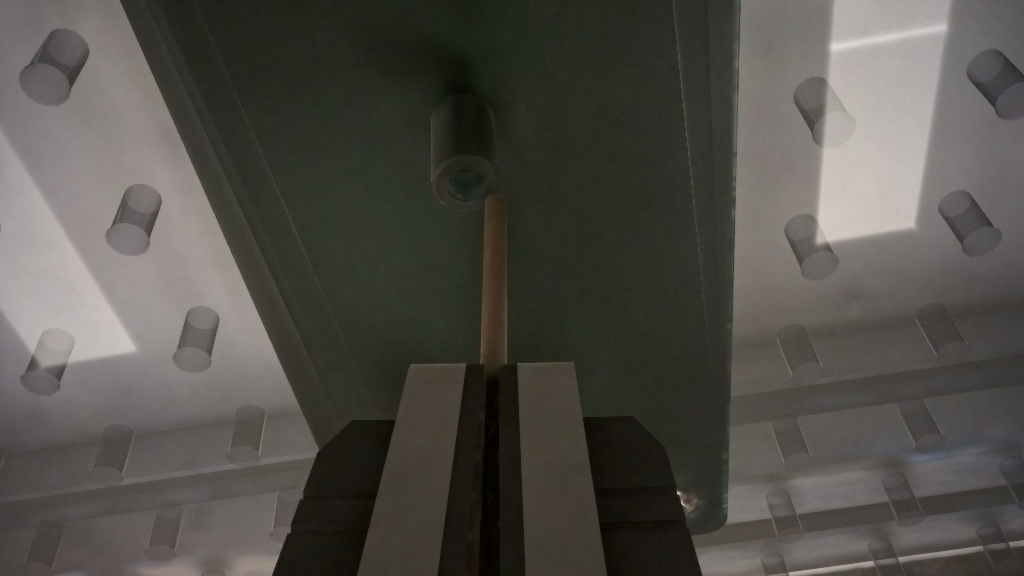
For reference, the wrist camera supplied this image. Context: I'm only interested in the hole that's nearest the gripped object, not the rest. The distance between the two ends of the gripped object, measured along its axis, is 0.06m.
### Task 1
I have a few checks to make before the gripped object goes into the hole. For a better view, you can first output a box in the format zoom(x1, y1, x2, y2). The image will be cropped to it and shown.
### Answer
zoom(310, 110, 590, 390)
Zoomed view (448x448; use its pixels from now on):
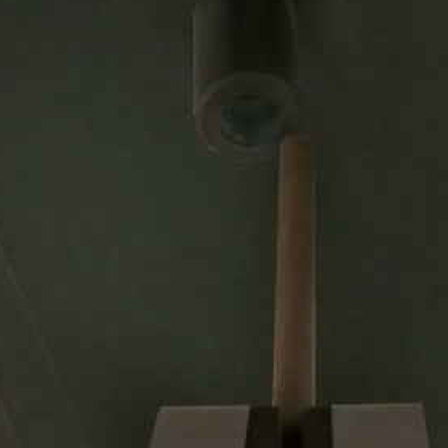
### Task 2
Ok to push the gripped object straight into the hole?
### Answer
Not yet. Tilt the gripped object's tail end 3.9° right, pivoting on its leading end. Shift the gripped object 3 mm left and 1 mm toward the camera. Then slide it straight in.
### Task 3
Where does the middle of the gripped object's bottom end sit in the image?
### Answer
(297, 145)
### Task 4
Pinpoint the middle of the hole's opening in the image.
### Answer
(250, 120)
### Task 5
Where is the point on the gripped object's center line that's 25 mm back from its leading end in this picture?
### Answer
(293, 399)
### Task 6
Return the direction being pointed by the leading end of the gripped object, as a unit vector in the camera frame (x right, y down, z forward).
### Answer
[0.00, -0.67, 0.74]
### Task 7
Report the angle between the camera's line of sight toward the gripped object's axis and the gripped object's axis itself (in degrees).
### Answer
37.1°
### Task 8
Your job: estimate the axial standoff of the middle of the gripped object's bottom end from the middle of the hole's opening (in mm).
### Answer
2 mm
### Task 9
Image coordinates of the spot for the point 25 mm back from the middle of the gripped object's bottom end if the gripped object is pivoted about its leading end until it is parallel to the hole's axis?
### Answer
(321, 395)
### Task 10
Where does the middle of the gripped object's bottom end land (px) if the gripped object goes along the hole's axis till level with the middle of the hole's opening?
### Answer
(295, 128)
